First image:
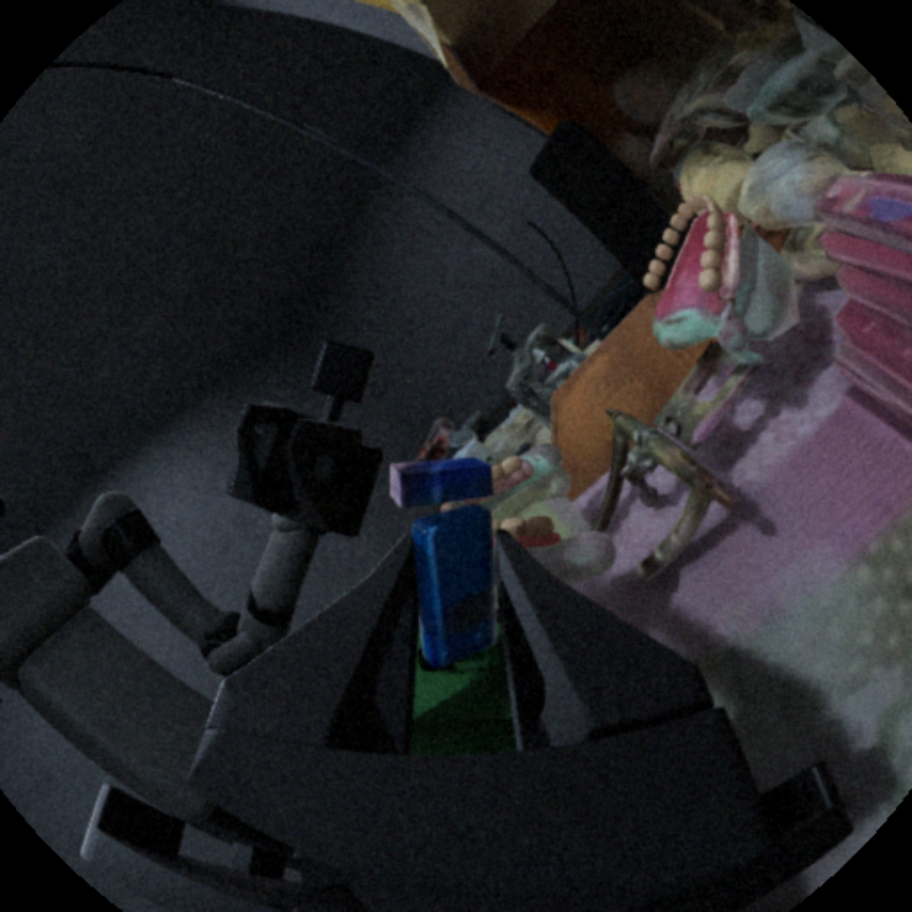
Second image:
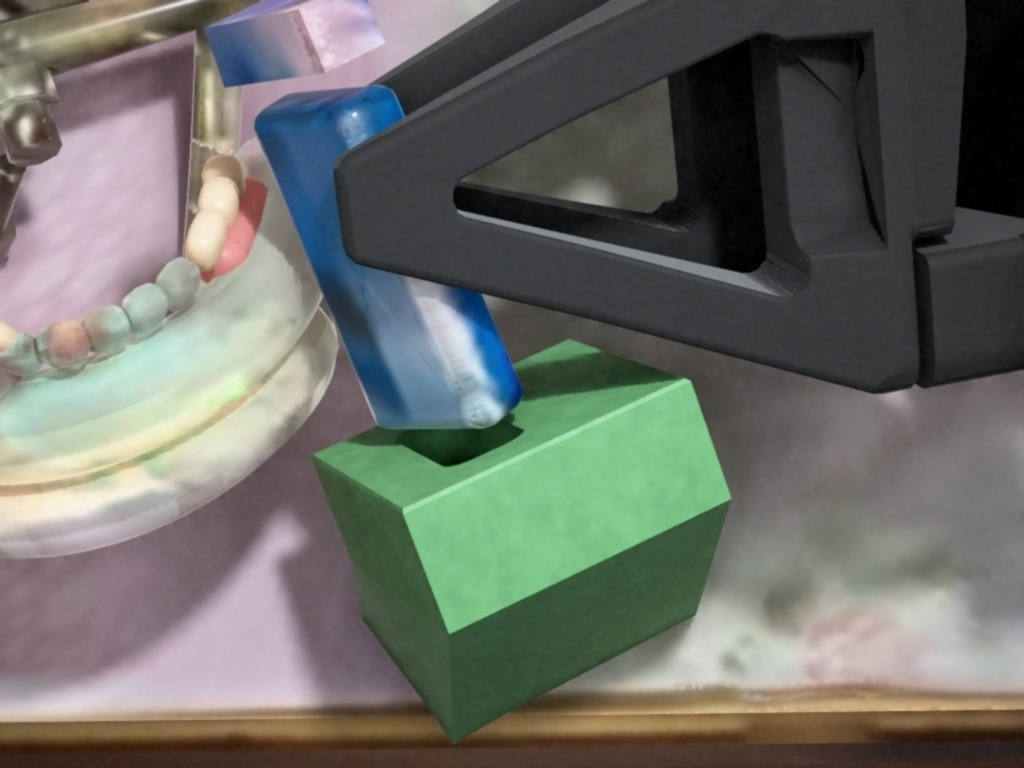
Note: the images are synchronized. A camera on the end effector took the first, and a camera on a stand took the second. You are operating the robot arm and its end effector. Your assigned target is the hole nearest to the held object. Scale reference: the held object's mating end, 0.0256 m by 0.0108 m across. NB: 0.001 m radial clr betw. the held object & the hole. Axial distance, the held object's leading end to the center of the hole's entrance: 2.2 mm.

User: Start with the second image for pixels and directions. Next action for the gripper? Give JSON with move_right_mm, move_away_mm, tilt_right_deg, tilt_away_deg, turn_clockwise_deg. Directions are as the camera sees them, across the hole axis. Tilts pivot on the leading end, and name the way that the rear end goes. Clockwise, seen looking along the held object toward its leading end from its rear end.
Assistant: {"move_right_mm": 0.0, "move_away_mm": -0.2, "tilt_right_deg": 2, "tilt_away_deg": 1, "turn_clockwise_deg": 24}

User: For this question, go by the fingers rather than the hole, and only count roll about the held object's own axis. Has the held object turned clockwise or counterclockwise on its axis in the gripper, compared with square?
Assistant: counterclockwise

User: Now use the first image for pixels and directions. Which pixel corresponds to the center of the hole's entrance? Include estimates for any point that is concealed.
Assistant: (458, 656)

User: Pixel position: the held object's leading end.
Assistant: (459, 652)

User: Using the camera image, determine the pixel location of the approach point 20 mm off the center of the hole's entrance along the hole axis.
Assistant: (461, 612)

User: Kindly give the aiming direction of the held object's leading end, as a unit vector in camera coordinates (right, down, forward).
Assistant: [-0.03, 0.97, 0.25]

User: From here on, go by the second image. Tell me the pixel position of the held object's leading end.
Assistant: (452, 421)

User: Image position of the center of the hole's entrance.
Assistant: (457, 435)

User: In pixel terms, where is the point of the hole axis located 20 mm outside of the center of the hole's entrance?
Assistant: (410, 309)

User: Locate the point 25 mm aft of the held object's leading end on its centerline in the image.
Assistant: (389, 264)

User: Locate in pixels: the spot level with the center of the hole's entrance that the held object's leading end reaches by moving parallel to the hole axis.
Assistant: (457, 435)

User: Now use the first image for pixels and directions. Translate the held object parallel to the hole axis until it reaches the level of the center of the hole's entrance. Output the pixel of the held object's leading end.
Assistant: (459, 656)
